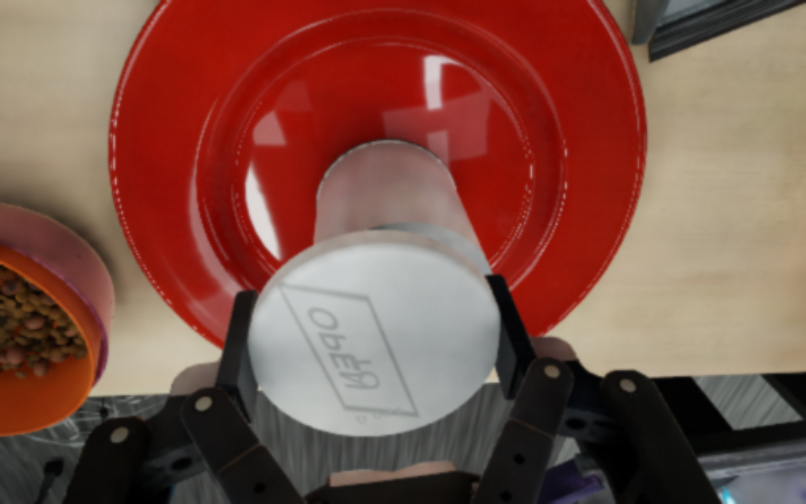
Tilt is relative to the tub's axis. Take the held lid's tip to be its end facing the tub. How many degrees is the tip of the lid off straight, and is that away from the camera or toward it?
2°, away from the camera

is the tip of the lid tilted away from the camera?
yes

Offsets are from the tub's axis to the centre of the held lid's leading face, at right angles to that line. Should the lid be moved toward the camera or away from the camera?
away from the camera

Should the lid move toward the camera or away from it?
away

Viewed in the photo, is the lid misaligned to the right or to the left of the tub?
Left
